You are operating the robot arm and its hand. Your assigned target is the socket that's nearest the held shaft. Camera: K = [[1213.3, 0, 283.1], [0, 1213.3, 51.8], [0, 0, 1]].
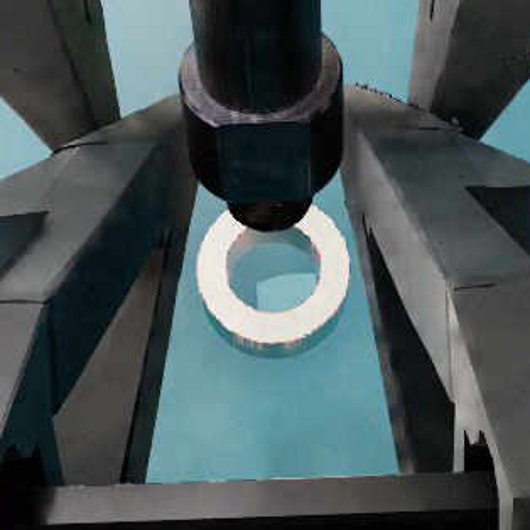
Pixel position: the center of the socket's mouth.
[273, 266]

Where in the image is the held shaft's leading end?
[268, 202]

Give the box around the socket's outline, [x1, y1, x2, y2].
[226, 221, 320, 312]

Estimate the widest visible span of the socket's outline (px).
95 px

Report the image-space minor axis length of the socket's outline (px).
91 px

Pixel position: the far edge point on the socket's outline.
[271, 221]

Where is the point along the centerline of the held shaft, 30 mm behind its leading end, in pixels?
[257, 49]

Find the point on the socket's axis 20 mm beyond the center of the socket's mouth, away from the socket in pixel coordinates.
[271, 222]

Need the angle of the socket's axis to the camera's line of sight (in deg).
19°

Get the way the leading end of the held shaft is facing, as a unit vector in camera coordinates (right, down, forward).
[0.04, 0.70, 0.72]

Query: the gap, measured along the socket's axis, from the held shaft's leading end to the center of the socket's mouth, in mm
34 mm

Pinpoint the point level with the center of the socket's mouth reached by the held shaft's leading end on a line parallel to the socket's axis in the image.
[272, 280]

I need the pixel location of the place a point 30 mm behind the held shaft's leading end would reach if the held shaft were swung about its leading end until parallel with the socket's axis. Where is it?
[263, 106]

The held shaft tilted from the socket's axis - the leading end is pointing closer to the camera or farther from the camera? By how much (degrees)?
Closer, 16°

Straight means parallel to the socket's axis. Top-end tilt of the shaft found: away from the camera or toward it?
The top end is tilted 16° away from the camera.

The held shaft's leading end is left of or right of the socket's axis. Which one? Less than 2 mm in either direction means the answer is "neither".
neither

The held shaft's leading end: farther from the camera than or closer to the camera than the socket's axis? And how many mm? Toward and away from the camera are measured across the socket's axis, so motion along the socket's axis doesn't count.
Closer, 2 mm

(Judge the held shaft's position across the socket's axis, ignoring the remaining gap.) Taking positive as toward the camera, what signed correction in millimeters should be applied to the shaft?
-2 mm

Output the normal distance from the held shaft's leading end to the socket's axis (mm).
2 mm
